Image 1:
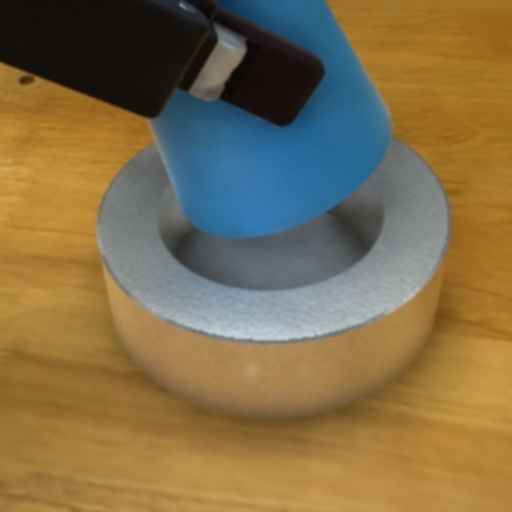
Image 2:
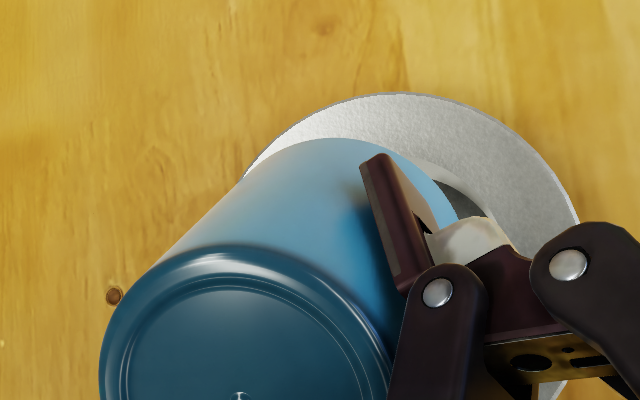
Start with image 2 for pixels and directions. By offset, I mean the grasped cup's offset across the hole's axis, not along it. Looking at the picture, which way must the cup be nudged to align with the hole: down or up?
Down

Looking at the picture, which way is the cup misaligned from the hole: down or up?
Up

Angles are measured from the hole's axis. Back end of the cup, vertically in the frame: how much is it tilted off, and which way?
20.5°, down

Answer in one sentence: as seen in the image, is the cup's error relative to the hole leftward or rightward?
Its error is leftward.

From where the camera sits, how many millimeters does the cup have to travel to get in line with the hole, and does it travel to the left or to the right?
10.1 mm, to the right

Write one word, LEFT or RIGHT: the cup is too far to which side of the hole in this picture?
LEFT

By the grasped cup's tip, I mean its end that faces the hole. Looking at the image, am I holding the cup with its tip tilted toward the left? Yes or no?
Yes

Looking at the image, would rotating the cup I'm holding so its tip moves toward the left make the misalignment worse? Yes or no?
Yes

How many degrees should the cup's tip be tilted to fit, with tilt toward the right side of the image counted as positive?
3.9°
